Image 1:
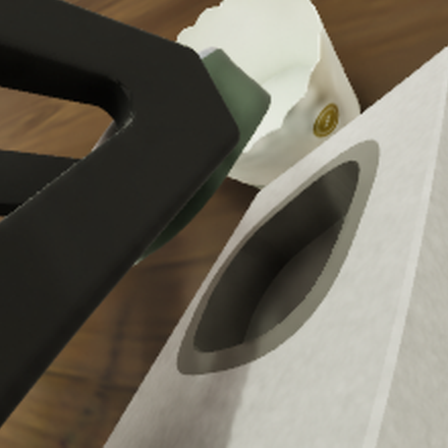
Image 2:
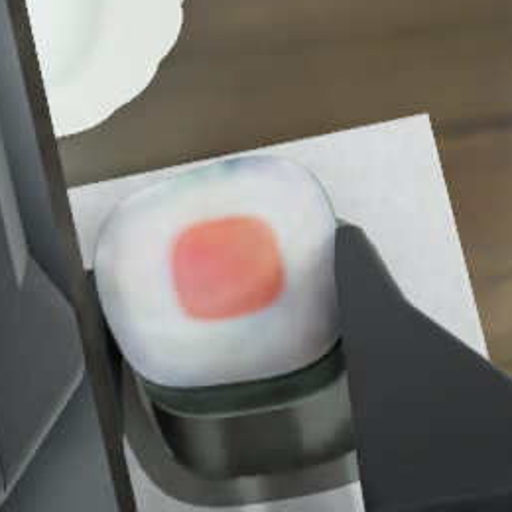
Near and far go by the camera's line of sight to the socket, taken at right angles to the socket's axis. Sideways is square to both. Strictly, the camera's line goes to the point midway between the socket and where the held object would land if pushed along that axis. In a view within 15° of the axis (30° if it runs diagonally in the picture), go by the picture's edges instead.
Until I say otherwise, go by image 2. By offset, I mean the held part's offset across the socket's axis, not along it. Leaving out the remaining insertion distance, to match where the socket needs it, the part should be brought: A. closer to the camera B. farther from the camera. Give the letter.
A

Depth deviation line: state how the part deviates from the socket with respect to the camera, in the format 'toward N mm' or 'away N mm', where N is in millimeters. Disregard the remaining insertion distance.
away 1.5 mm

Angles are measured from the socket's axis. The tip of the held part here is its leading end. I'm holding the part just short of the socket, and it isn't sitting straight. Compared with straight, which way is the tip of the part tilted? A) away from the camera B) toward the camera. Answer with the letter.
A
